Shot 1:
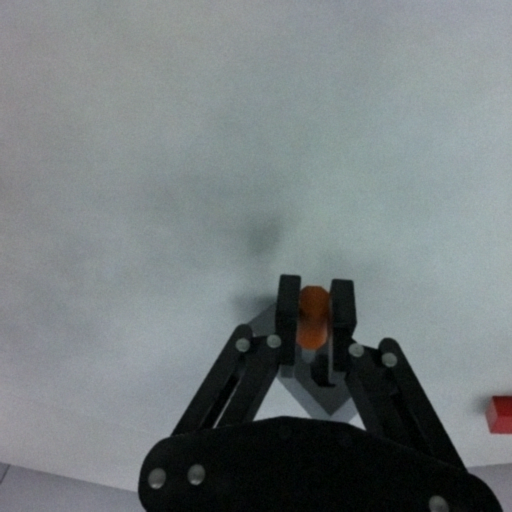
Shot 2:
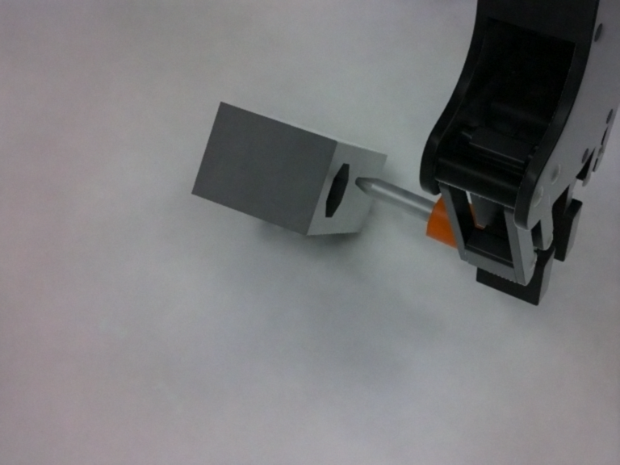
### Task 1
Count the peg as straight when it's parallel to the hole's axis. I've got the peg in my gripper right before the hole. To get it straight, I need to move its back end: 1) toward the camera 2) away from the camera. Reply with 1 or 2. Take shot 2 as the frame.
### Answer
2

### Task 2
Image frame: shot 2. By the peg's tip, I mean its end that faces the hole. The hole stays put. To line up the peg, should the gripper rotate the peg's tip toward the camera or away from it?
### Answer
Rotate the tip 4° toward the camera.

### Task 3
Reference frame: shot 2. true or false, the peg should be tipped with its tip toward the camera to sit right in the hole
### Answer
true

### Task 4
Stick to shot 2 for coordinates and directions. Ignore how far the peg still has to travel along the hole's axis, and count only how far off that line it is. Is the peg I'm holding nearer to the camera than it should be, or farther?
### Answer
It's farther than it should be.

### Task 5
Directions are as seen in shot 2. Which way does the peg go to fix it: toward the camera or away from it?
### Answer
Toward the camera, 8.1 mm.

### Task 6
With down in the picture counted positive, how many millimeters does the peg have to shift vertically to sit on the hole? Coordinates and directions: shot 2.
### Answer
4.6 mm

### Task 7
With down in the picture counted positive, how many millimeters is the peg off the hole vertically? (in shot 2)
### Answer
-4.6 mm

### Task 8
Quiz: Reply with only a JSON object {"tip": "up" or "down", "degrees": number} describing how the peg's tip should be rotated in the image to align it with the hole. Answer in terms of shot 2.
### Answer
{"tip": "down", "degrees": 4}

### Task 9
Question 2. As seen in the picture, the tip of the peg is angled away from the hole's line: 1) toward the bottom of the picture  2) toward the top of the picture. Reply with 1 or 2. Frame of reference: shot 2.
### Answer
2

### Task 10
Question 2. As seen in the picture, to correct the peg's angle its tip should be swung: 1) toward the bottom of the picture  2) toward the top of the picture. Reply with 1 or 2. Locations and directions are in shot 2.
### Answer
1
